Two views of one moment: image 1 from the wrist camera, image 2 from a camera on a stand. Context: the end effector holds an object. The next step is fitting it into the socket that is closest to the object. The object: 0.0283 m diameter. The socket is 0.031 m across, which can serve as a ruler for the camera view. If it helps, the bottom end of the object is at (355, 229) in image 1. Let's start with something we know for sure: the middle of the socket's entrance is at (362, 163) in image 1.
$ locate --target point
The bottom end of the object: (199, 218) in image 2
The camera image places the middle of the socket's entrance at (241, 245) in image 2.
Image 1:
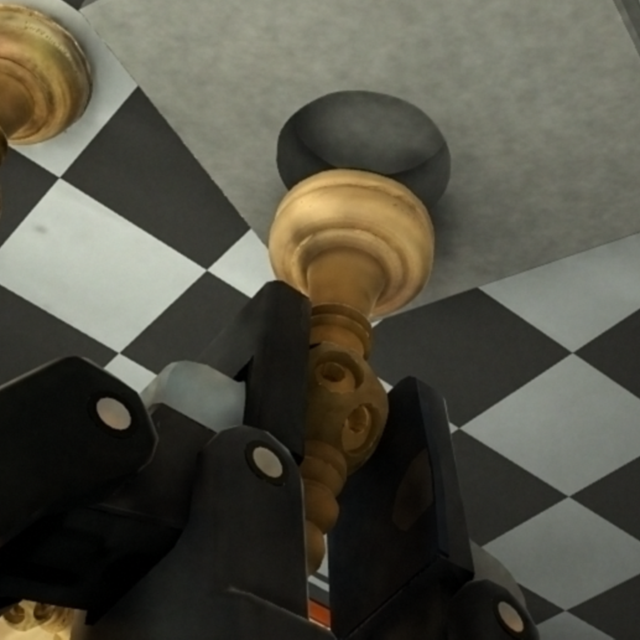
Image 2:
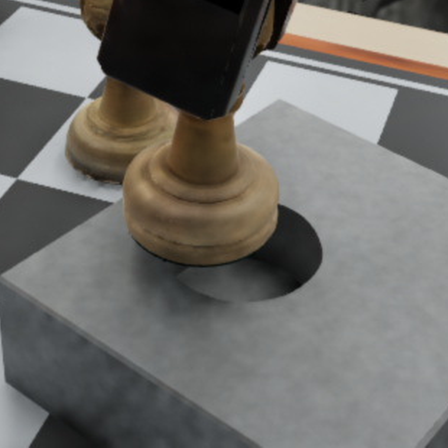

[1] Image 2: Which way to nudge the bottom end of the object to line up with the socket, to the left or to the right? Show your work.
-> Leading end at (199, 218), socket at (241, 245)
Gap along the axis ≈ 8.1 mm
Pushed straight in, it lands at (198, 252)
Its miss has a component of 42.5 px to the left
Scale that way ≈ 5.3 px/mm
Offset = 42.5 / 5.3 = 8.0 mm
So: right
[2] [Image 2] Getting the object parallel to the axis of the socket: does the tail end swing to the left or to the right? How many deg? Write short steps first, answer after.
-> Leading end at (199, 218)
10 mm back along its center line: (202, 174)
If it were straight, that would be at (201, 174)
The difference has a component of 0.6 px to the right
At about 5.64 px/mm, that's 0.6 / 5.64 = 0.1 mm
Its tail end leans asin(0.1 / 10) = 1° that way, so its leading end points to the left
So: left, 1 deg
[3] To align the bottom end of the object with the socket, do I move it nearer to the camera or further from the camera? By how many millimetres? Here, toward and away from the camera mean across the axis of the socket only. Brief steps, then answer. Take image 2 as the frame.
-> Image 2: leading end at (199, 218), socket at (241, 245)
Image 1: leading end at (355, 229), socket at (362, 163)
Let g be the gap along the axis, d the offset away from image 2's camera, and s the offset to the right in image 2
s ≈ -8.0 mm
In image 2 it looks 4.4 mm out along the axis: 0.77 g + 0.64 d + 0.02 s = 4.4
In image 1 it looks 0.3 mm across the axis (right is positive): -0.96 d + 0.28 s = 0.3
Solving: g = 8.1 mm, d = -2.6 mm
So: further, 2.6 mm
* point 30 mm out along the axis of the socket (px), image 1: (345, 280)
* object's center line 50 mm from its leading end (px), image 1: (318, 459)
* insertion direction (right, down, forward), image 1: [0.09, -0.60, 0.79]
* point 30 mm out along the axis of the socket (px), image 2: (251, 113)
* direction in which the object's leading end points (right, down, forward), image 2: [-0.11, 0.82, 0.56]
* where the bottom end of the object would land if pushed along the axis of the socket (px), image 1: (359, 200)
